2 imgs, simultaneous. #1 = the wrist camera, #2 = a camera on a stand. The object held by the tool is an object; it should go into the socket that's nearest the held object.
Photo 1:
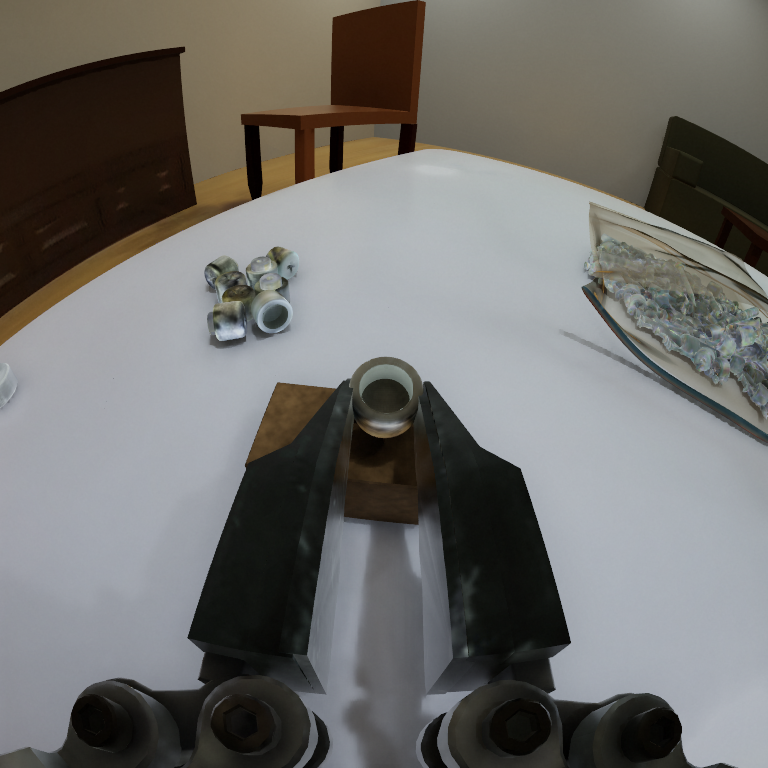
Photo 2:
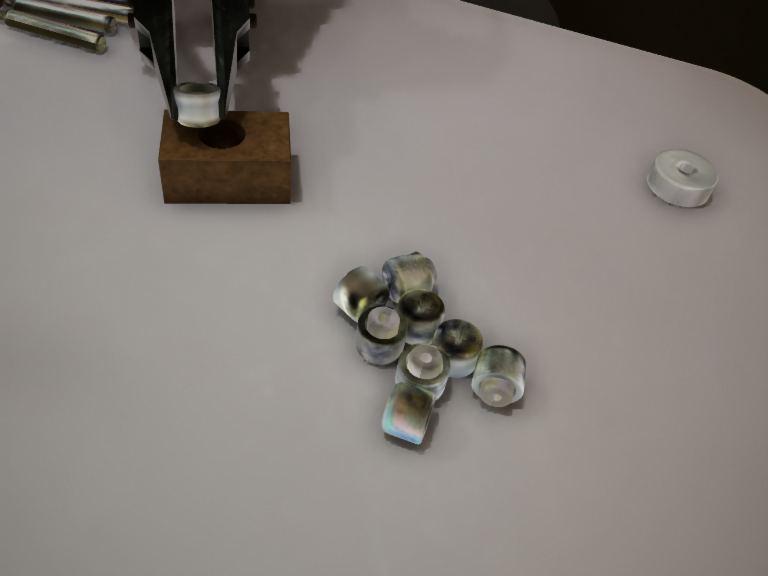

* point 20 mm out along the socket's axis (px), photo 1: [351, 368]
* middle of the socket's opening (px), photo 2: [221, 133]
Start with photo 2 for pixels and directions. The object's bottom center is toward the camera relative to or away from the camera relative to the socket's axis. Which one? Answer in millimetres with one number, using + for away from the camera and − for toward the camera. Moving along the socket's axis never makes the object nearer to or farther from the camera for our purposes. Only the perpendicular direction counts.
-1.7
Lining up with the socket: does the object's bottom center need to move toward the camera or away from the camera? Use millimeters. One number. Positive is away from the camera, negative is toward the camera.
1.7
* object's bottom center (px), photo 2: [199, 122]
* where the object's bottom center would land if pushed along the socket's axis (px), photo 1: [383, 426]
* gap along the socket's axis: 6.2 mm
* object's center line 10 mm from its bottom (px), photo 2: [197, 92]
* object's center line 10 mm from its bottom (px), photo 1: [386, 391]
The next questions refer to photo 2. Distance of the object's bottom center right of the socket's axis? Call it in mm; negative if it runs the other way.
-7.2
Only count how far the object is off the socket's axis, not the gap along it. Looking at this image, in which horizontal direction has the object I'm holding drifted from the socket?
To the left.
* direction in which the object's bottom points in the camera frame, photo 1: [-0.03, 0.44, 0.90]
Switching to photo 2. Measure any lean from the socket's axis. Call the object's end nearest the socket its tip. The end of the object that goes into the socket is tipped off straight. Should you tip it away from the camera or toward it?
away
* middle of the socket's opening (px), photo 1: [352, 431]
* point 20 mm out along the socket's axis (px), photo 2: [218, 83]
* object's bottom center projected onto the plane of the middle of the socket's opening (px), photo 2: [200, 137]
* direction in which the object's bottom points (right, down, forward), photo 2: [-0.05, 0.86, 0.50]
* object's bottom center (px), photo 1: [384, 409]
